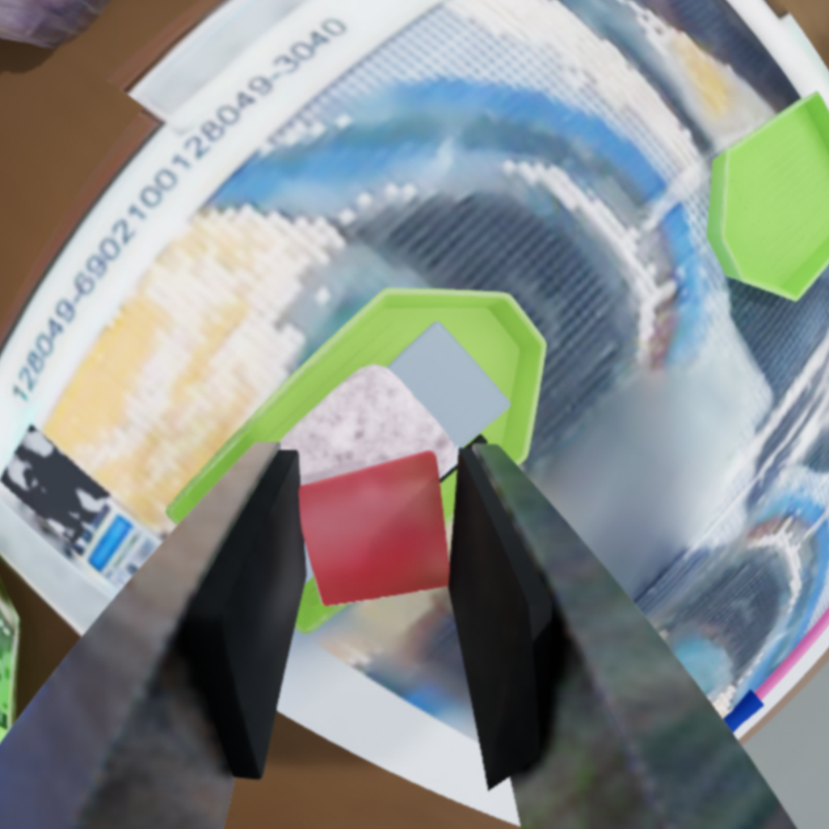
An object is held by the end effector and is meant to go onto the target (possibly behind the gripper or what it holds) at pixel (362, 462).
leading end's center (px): x=374, y=531
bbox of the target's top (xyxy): [263, 363, 459, 551]
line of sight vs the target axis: 17°
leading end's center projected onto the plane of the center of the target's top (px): x=364, y=472
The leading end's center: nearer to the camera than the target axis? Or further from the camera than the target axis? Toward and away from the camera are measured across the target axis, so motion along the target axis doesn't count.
further
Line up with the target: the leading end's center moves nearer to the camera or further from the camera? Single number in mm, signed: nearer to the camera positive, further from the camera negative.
2.2
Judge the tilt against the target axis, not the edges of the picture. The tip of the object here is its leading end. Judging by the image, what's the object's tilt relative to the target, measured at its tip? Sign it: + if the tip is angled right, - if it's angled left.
5°
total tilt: 6°
